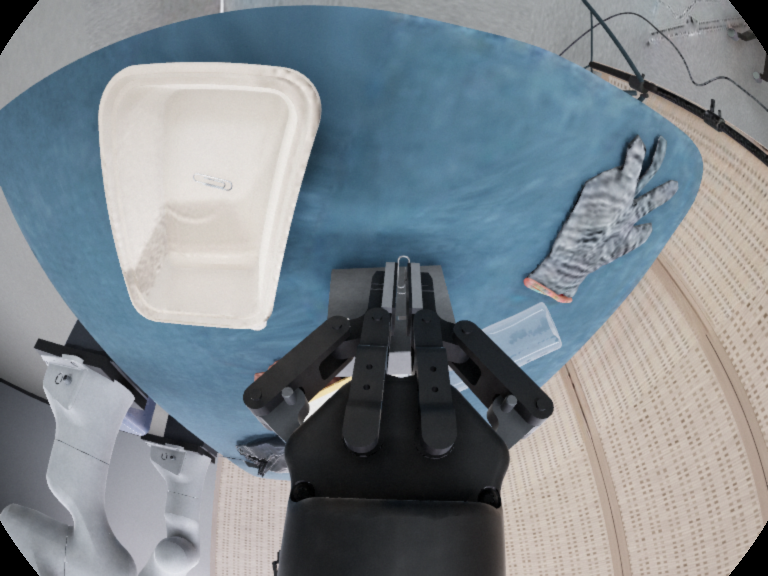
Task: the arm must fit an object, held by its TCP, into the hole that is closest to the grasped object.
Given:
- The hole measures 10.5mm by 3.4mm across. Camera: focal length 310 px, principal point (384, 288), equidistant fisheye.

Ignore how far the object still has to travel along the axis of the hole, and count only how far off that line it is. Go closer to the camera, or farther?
Farther.

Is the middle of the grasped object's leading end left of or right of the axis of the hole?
Left

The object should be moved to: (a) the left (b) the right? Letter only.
b

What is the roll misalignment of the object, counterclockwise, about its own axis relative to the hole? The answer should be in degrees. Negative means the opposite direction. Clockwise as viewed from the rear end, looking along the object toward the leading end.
-7

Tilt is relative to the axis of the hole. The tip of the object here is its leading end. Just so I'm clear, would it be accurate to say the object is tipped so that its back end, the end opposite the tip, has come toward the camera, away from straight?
No

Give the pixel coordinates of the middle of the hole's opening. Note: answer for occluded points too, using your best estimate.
(405, 317)

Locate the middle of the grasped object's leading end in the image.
(401, 293)

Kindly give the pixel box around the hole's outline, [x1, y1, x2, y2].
[397, 315, 413, 320]

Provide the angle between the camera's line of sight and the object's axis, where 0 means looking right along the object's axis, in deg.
45°

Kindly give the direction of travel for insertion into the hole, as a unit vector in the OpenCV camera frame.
[0.00, 0.69, 0.73]

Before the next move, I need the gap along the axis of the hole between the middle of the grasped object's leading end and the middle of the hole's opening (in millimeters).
26.2 mm

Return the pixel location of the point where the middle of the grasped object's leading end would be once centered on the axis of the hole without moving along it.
(407, 292)

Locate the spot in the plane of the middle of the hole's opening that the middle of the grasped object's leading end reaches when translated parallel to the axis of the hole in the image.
(399, 319)

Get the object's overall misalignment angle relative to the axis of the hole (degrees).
3°
